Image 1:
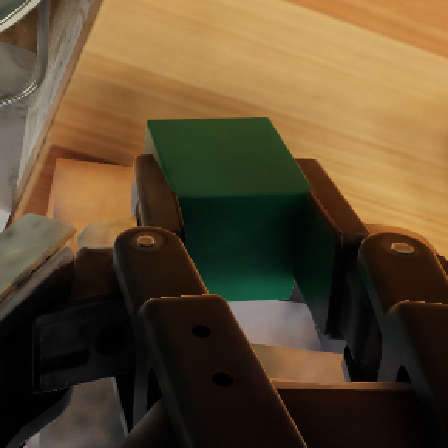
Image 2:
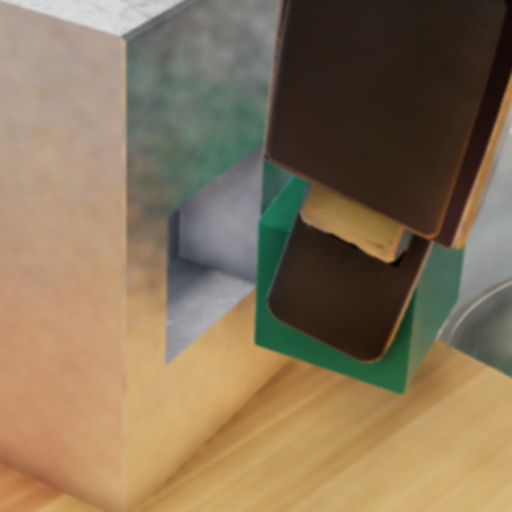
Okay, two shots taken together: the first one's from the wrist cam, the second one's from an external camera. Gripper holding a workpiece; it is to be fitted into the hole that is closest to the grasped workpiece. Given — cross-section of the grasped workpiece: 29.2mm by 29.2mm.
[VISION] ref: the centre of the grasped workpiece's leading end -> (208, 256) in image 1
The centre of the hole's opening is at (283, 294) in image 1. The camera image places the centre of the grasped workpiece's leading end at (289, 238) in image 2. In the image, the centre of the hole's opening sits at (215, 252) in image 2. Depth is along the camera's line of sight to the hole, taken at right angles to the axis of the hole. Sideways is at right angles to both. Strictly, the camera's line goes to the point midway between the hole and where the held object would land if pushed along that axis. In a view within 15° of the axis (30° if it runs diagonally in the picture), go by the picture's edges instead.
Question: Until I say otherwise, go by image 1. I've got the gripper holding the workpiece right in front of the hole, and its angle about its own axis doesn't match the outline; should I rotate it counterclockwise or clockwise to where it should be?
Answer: Rotate it 7° clockwise.
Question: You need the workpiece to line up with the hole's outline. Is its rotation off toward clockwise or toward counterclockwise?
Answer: It's off toward counterclockwise.
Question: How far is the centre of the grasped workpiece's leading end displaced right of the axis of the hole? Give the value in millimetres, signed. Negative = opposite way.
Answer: -18.6
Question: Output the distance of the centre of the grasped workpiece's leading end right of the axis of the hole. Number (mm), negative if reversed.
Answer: -18.6
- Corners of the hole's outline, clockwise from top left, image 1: (210, 241), (328, 255), (367, 356), (230, 341)
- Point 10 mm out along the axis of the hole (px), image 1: (296, 264)
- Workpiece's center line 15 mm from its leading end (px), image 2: (365, 262)
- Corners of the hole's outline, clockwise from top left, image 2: (167, 213), (264, 141), (257, 286), (165, 366)
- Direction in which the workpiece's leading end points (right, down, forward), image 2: [-0.90, -0.28, 0.33]
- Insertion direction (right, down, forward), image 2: [-0.85, -0.29, 0.44]
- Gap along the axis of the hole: 4.5 mm
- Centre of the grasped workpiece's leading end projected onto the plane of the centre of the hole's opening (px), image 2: (268, 231)
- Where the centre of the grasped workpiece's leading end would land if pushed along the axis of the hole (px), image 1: (204, 270)
